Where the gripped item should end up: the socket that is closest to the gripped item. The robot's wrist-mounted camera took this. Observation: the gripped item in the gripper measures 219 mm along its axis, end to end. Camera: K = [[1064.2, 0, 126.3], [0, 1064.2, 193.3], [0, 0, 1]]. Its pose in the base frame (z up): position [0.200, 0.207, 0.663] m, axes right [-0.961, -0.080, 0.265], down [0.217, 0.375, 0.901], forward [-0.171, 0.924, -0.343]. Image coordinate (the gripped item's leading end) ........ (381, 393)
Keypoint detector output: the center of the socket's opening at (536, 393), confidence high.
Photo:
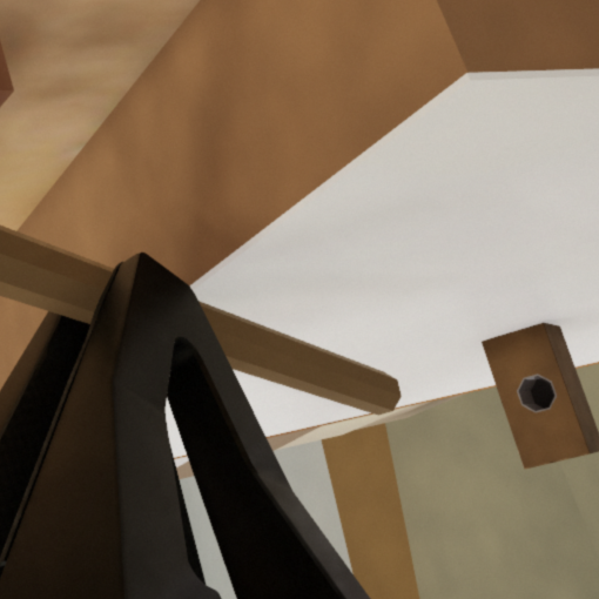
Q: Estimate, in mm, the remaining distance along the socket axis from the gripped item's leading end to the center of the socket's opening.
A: Can't tell exactly from nearly end-on: roughly 98 to 134 mm. A look from the side would help.
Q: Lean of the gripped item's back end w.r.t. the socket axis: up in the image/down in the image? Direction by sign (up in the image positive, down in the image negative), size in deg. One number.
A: 9.3
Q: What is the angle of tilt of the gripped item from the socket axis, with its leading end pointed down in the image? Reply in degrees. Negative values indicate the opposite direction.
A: 9.3
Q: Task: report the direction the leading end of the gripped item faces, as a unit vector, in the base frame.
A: [-0.67, 0.72, 0.19]
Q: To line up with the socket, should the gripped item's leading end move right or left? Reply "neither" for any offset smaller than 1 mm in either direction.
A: right
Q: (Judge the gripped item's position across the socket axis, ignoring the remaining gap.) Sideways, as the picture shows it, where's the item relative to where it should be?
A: Too far left
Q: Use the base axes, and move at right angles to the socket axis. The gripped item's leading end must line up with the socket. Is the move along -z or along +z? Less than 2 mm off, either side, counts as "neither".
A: neither
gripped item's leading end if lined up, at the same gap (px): (396, 395)
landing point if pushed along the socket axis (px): (525, 392)
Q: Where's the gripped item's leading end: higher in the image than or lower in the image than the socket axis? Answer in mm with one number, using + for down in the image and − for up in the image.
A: 0
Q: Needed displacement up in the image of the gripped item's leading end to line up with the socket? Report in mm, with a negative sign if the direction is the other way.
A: 0
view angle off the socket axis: 12.7 deg
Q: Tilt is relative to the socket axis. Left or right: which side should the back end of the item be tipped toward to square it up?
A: Right
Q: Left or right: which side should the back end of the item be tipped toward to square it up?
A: Right
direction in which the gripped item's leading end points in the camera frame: [0.63, 0.30, 0.72]
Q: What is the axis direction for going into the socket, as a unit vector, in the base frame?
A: [-0.64, 0.77, 0.00]
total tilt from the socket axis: 11.2 deg
